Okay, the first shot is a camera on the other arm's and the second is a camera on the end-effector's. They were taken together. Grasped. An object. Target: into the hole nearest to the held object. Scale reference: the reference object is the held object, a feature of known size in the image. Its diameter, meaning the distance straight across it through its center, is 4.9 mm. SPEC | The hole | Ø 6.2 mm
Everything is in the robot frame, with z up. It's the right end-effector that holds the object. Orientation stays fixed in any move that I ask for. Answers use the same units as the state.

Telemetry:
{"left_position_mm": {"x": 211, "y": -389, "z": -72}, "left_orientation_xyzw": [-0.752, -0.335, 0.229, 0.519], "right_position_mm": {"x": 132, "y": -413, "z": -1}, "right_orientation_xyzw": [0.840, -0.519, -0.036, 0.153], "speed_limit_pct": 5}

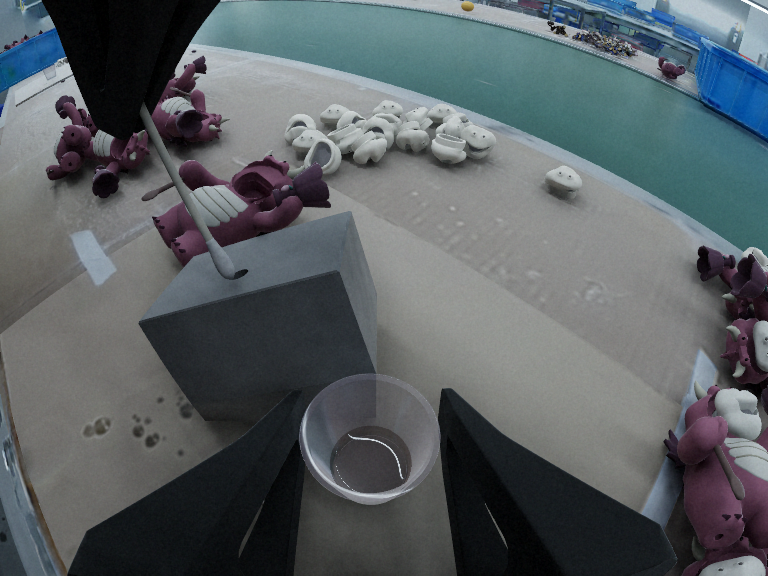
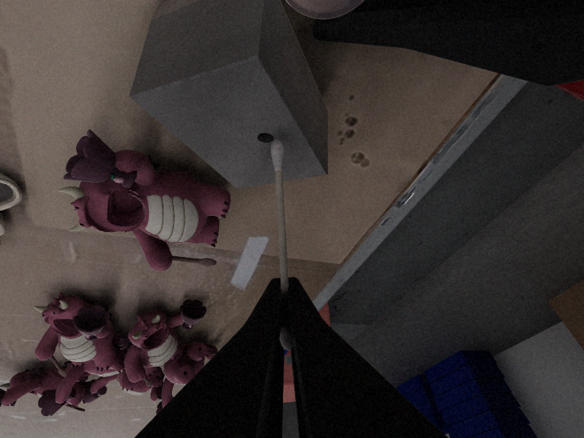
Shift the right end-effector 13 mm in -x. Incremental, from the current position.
{"x": -13, "y": 0, "z": 0}
